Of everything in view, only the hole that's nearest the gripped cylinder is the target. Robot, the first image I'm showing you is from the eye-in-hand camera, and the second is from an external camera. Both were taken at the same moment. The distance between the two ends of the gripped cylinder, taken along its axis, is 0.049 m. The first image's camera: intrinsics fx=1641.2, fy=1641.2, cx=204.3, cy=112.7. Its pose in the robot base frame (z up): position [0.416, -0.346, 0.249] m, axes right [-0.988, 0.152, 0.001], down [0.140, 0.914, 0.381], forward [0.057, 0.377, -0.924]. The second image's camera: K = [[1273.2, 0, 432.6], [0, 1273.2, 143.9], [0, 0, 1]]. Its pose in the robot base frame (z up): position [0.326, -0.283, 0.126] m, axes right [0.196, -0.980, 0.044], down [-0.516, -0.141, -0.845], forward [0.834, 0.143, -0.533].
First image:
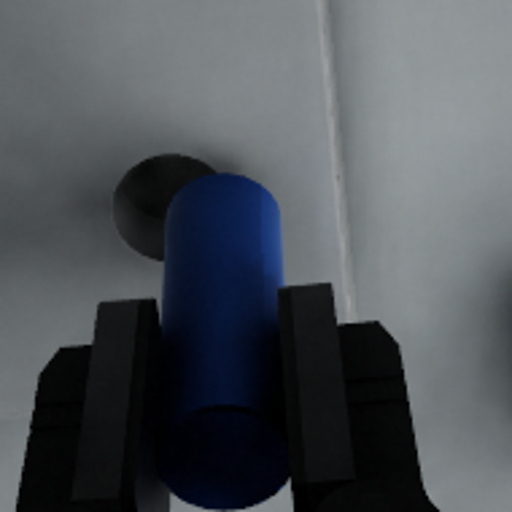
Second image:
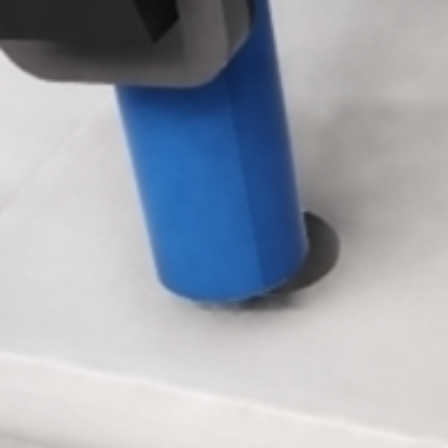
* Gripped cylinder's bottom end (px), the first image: (223, 219)
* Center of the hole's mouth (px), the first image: (171, 209)
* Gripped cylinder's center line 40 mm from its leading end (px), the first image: (224, 408)
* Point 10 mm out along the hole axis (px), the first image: (170, 241)
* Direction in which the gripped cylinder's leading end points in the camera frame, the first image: [0.01, -0.51, 0.86]
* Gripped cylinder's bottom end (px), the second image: (233, 260)
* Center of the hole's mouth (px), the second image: (264, 247)
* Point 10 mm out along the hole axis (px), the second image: (262, 173)
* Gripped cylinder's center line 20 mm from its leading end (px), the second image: (200, 92)
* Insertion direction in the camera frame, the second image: [-0.04, 0.85, 0.53]
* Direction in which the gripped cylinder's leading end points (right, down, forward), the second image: [0.08, 0.87, 0.48]
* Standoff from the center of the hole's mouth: 3 mm
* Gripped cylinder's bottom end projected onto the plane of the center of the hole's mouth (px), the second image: (234, 284)
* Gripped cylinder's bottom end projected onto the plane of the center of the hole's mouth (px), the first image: (223, 209)
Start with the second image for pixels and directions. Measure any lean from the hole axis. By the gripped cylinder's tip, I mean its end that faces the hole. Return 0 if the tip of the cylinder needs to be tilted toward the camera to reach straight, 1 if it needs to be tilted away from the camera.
1
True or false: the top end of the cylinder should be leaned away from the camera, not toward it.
False
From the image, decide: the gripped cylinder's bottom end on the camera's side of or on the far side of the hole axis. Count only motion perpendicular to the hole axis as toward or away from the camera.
Camera's side
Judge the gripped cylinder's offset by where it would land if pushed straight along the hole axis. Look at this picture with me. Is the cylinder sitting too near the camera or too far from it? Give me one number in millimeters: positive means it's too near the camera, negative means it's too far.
+6 mm
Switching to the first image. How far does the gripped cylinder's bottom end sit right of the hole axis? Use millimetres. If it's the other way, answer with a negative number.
7
